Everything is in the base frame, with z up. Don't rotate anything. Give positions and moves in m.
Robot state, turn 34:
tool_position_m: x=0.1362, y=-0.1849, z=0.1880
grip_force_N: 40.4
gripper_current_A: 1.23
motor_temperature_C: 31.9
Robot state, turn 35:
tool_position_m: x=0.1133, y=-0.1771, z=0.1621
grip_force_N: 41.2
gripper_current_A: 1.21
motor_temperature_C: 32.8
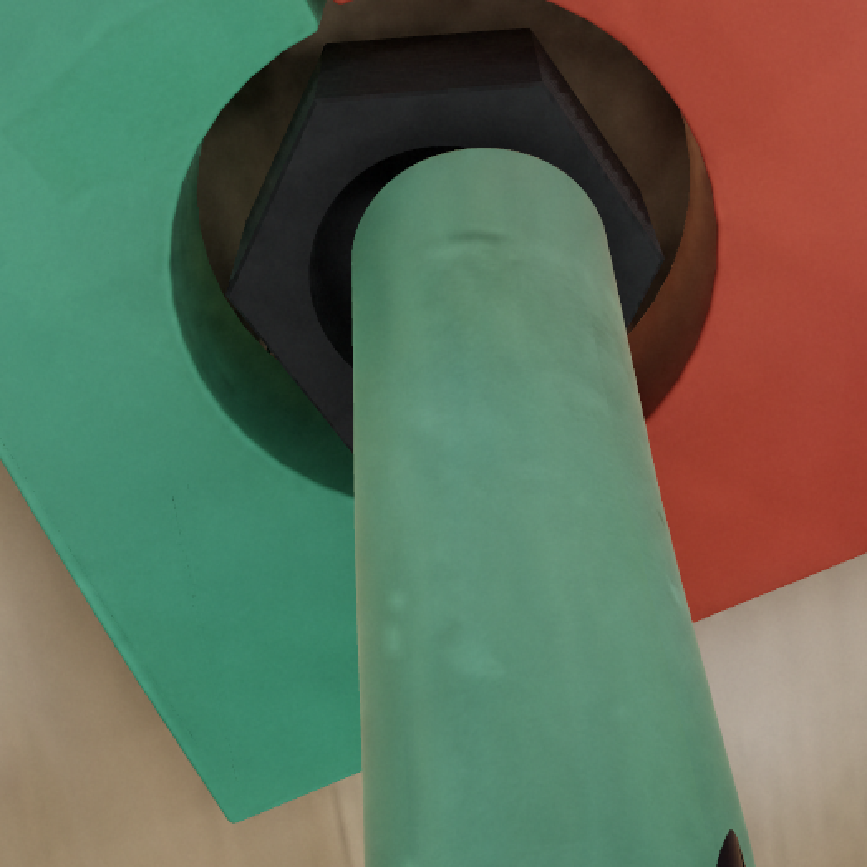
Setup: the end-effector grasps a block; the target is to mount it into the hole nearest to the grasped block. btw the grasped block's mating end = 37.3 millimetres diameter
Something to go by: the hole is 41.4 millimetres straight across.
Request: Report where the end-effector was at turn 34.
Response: x=0.1362, y=-0.1849, z=0.1880

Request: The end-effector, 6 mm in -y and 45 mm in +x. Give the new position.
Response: x=0.1583, y=-0.1831, z=0.1621
